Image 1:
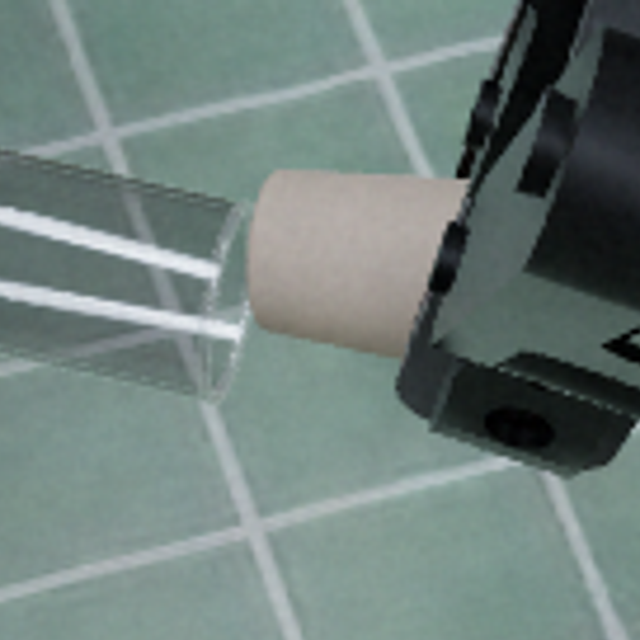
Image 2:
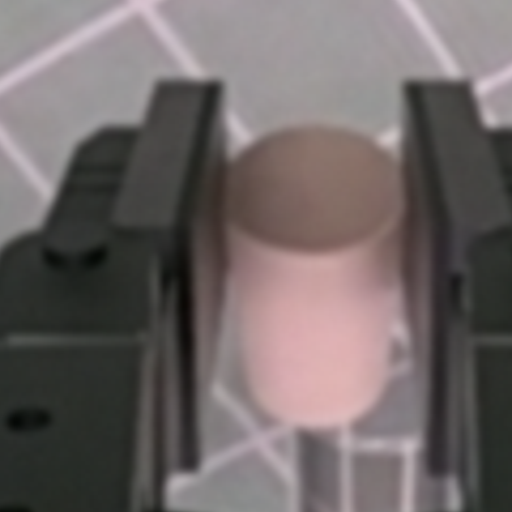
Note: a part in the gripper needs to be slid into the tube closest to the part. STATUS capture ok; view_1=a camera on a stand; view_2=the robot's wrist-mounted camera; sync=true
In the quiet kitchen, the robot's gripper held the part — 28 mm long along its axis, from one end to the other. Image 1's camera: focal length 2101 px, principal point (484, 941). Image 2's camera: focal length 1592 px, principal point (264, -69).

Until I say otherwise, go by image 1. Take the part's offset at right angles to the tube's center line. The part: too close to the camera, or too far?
Too far

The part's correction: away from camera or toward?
Toward the camera.

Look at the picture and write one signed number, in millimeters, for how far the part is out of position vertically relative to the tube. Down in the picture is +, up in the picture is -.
-5.8 mm

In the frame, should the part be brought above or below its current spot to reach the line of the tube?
Below

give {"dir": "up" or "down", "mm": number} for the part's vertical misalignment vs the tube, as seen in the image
{"dir": "up", "mm": 5.8}

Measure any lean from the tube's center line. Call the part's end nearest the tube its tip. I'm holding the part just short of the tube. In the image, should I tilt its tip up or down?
Up

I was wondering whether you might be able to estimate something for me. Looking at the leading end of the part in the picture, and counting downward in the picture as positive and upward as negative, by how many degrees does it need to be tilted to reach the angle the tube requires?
-5°

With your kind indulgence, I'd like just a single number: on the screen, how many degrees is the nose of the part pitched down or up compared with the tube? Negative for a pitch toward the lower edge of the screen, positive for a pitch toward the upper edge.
-5°

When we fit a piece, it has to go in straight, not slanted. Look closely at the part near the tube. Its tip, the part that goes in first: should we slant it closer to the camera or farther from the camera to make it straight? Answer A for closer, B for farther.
A
